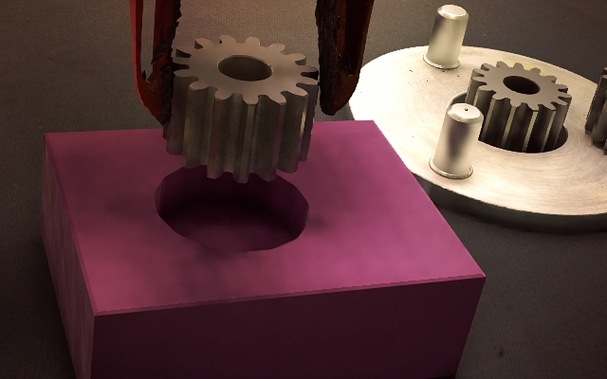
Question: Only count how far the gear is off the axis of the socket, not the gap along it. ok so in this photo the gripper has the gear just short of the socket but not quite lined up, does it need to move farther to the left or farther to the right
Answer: farther to the right

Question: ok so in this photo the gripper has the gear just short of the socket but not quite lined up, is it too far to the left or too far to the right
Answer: too far to the left

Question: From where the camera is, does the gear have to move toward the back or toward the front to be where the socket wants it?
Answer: front
